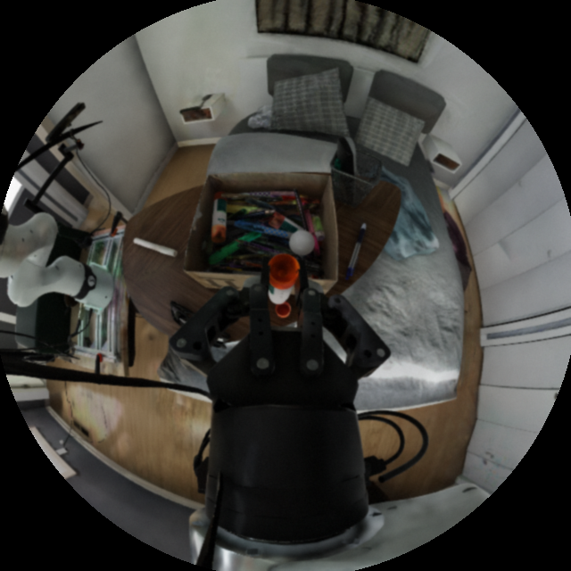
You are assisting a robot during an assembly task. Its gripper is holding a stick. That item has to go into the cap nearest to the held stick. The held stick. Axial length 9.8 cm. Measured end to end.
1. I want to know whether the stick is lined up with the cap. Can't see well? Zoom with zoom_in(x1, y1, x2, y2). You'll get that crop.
zoom_in(220, 260, 320, 360)
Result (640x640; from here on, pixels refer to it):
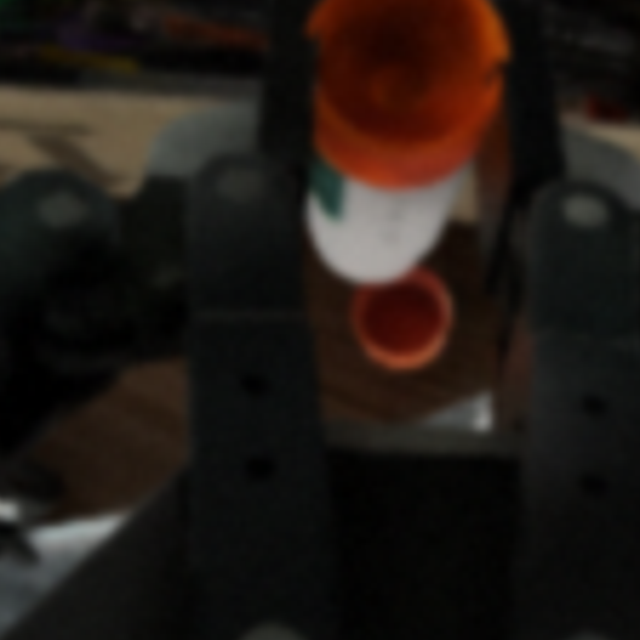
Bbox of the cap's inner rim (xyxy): [356, 267, 445, 354]
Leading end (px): (371, 224)
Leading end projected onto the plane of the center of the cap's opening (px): (384, 296)
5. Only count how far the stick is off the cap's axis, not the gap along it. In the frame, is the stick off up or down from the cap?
up
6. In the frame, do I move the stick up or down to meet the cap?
down
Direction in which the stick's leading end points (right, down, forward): [-0.08, 0.27, 0.96]
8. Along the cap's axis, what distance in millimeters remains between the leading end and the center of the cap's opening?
Hard to tell when looking along the axis: probably 61 to 97 mm. A side view would help.
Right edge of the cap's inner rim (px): (446, 310)
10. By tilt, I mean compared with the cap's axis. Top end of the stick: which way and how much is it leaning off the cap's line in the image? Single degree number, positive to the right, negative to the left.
5°
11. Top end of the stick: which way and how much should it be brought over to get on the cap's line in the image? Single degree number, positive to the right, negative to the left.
-5°
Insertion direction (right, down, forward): [0.00, 0.26, 0.97]
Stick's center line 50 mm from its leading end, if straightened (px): (359, 159)
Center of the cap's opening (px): (401, 310)
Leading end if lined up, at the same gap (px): (394, 244)
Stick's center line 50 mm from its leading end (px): (385, 157)
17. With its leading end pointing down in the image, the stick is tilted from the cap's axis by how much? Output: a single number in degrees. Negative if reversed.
0
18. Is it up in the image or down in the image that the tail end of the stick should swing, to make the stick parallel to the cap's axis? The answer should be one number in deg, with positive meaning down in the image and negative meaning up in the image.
0
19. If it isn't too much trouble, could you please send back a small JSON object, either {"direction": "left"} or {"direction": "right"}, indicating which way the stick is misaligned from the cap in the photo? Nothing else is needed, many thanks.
{"direction": "left"}
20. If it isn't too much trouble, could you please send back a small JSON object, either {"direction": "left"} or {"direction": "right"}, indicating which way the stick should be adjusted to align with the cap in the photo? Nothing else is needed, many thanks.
{"direction": "right"}
